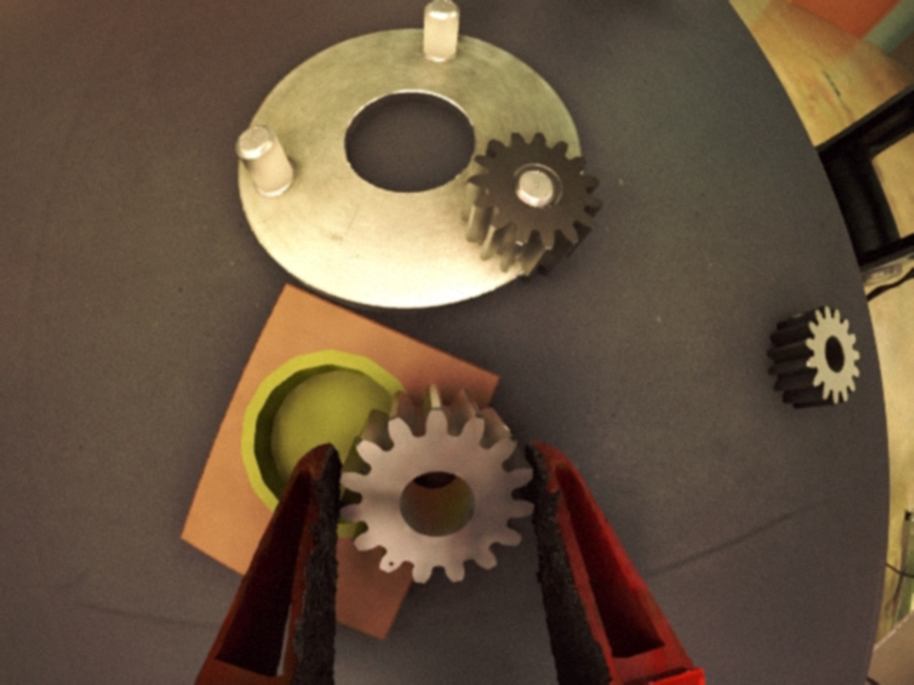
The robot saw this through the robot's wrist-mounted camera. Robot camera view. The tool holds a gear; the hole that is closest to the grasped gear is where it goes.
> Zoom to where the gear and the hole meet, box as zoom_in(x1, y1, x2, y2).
zoom_in(90, 135, 640, 685)
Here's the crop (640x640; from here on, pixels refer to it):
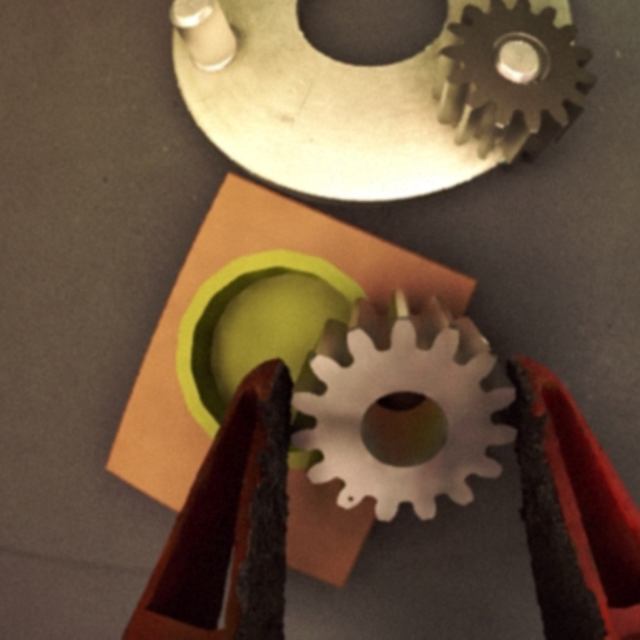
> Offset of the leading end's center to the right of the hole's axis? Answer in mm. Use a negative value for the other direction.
+29
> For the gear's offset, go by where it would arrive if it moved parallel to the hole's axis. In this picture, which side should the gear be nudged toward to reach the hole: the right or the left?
It should be nudged toward the left.
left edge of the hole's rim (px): [190, 355]
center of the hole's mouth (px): [277, 360]
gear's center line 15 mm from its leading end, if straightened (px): [401, 387]
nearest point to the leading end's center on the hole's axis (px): [271, 362]
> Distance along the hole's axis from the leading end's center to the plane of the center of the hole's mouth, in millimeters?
Can't tell exactly when looking along the axis: roughly 0 to 12 mm. A look from the side would settle it.
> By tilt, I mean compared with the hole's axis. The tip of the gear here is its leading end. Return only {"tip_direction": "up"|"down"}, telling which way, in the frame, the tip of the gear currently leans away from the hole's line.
{"tip_direction": "up"}
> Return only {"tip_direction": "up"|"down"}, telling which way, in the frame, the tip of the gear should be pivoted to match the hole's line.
{"tip_direction": "down"}
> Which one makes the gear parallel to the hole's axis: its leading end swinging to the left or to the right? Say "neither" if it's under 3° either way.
neither
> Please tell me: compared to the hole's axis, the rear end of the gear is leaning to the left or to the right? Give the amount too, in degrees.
1° right
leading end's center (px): [399, 380]
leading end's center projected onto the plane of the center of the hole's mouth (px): [398, 378]
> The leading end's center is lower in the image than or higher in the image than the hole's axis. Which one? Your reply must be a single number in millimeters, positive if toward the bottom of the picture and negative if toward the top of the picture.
+4
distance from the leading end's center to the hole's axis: 29 mm
